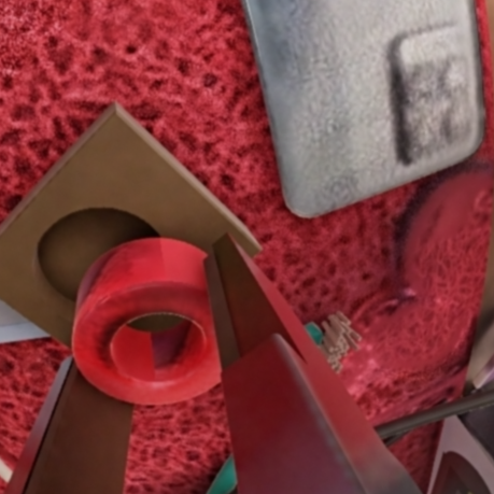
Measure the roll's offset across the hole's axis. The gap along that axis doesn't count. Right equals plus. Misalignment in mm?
10.4 mm
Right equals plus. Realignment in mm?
-10.4 mm
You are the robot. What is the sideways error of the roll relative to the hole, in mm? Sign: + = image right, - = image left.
+10.4 mm
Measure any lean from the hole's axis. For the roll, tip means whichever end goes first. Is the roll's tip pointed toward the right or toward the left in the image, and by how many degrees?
Toward the right, 2.7°
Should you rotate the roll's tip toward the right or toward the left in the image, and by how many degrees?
Toward the left, 2.7°
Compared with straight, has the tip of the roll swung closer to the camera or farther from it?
closer
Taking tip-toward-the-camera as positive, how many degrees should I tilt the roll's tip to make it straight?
-3.9 degrees
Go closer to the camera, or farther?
Closer.
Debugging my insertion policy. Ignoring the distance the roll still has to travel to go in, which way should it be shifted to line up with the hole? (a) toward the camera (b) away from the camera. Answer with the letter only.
a
